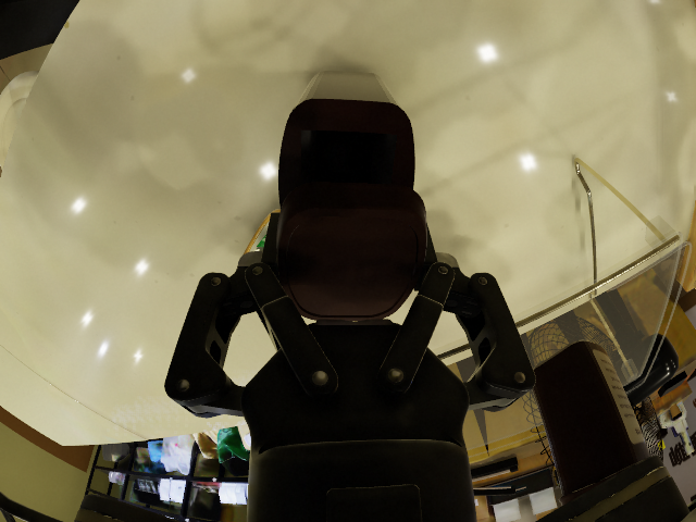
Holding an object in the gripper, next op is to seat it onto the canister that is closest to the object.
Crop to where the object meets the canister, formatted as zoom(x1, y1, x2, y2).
zoom(190, 0, 600, 410)
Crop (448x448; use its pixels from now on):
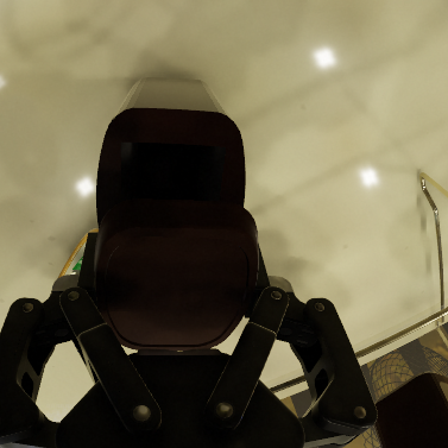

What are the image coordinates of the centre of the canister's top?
x=169, y=212

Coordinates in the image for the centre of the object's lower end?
x=173, y=281

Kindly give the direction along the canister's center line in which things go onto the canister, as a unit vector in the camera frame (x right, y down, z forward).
[-0.01, -0.65, 0.76]

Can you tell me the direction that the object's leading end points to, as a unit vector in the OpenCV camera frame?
[-0.03, -0.81, 0.59]

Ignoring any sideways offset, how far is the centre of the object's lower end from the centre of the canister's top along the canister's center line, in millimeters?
13.1 mm

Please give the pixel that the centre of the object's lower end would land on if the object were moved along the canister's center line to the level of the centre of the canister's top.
x=173, y=264

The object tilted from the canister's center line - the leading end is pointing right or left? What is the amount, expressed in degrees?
1 deg left

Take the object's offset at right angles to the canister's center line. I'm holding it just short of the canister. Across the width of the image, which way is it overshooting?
To the right.

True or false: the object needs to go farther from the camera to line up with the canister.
False

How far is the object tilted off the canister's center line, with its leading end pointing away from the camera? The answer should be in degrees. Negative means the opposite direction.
-14

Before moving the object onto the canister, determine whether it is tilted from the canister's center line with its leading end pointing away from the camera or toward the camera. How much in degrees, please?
14 deg toward
